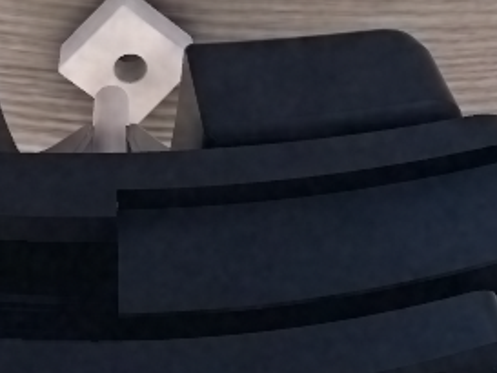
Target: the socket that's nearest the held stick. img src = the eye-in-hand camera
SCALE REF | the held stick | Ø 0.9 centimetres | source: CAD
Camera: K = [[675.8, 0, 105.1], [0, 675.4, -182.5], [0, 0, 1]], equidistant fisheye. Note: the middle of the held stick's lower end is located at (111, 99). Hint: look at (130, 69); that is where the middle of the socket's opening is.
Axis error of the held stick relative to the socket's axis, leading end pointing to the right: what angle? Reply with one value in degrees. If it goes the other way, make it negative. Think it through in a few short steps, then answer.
Leading end at (111, 99)
20 mm back along its center line: (111, 134)
If it were straight, that would be at (112, 141)
The difference has a component of 1.0 px to the left
At about 4.21 px/mm, that's 1.0 / 4.21 = 0.2 mm
Its rear end leans asin(0.2 / 20) = 1° that way, so its leading end points to the right
=> 1
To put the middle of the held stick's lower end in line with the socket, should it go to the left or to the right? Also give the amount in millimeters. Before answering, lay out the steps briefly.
Leading end at (111, 99), socket at (130, 69)
Gap along the axis ≈ 16.6 mm
Pushed straight in, it lands at (111, 70)
Its miss has a component of 19.4 px to the left
Scale that way ≈ 3.49 px/mm
Offset = 19.4 / 3.49 = 5.6 mm
=> 5.6 mm right
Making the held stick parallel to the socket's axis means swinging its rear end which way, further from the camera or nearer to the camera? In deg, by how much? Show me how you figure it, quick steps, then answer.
Leading end at (111, 99)
20 mm back along its center line: (111, 134)
If it were straight, that would be at (112, 141)
The difference has a component of 7.5 px nearer to the camera
At about 3.34 px/mm, that's 7.5 / 3.34 = 2.2 mm
Its rear end leans asin(2.2 / 20) = 6° that way, so its leading end points further from the camera
=> 6° further
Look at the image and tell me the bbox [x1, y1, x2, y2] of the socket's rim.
[114, 54, 147, 83]
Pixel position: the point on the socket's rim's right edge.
(147, 68)
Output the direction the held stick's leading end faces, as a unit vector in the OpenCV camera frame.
[0.02, -0.02, 1.00]
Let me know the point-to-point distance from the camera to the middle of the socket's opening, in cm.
19.8 cm
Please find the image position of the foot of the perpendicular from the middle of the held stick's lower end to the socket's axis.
(132, 98)
